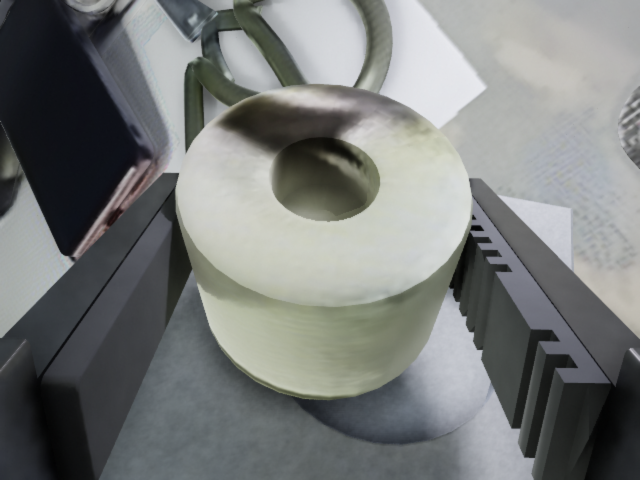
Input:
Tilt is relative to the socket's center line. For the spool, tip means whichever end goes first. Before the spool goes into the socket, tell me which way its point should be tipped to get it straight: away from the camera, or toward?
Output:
Away
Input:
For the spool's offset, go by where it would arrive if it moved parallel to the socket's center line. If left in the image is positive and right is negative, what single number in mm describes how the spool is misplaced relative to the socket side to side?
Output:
+12.2 mm
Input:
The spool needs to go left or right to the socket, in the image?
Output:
Right
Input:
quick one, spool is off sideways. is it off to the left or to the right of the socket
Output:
to the left
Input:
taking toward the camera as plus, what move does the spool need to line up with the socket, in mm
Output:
+0.8 mm
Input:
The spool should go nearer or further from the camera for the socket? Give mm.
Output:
Nearer, 0.8 mm.
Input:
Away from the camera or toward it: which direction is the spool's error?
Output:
Away from the camera.
